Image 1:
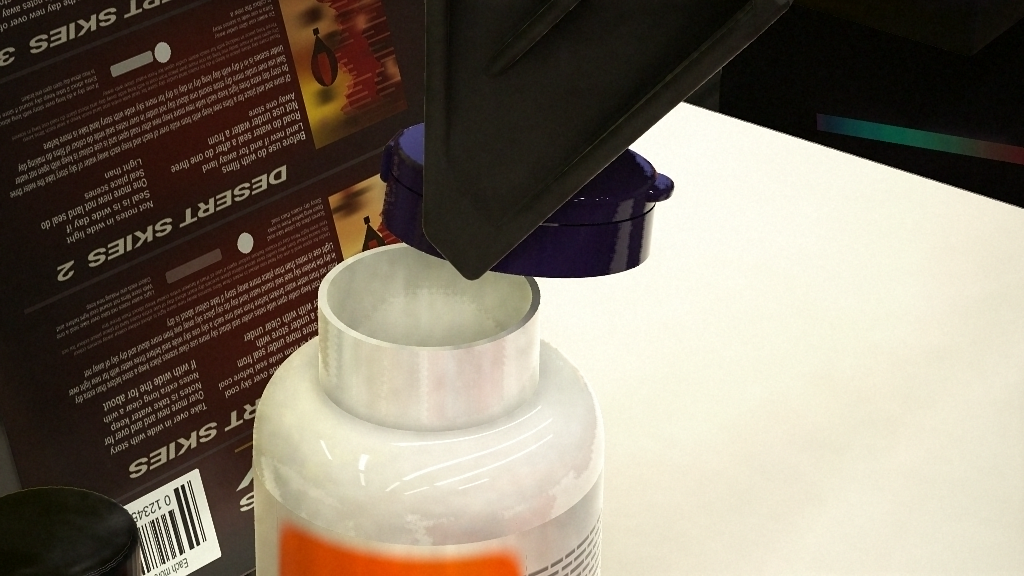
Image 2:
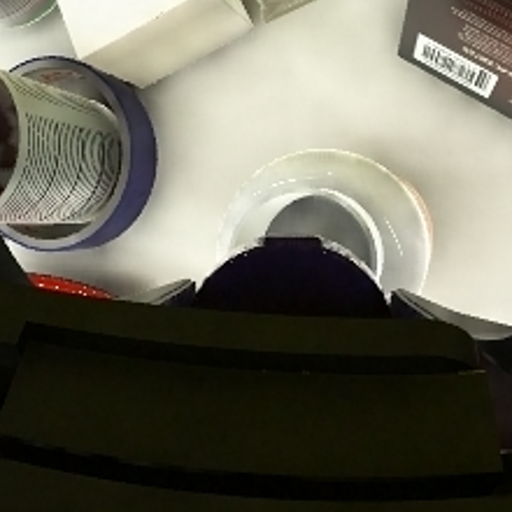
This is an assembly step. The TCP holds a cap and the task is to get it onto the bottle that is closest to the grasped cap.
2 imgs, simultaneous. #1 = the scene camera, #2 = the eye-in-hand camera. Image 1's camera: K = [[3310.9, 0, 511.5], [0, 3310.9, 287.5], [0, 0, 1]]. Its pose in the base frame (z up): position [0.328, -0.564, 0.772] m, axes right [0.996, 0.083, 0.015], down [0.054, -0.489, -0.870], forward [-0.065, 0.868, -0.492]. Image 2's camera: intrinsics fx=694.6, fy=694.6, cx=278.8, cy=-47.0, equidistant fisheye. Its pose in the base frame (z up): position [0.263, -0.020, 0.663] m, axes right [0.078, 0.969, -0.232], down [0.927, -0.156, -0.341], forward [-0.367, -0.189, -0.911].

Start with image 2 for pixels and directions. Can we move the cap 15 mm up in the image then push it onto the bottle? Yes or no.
No. Swing the cap's rear end 12 deg left and 5 deg up in the image, pivoting on its leading end. Then make that move, and slide it straight on.

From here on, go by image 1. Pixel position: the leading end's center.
(516, 233)

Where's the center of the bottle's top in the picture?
(429, 294)

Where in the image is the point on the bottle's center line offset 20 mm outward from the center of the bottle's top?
(429, 194)

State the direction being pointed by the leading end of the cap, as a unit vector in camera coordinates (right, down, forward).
[-0.13, 0.94, 0.32]

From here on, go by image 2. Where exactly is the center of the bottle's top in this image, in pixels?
(301, 261)

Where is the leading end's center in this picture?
(290, 327)

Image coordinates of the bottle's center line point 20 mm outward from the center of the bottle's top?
(283, 268)

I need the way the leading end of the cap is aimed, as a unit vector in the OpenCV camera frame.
[0.03, 0.27, 0.96]

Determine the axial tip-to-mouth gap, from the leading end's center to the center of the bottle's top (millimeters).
14

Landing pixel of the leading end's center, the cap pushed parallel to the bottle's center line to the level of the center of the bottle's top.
(302, 318)

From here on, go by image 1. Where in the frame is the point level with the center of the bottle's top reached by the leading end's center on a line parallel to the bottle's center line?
(514, 302)
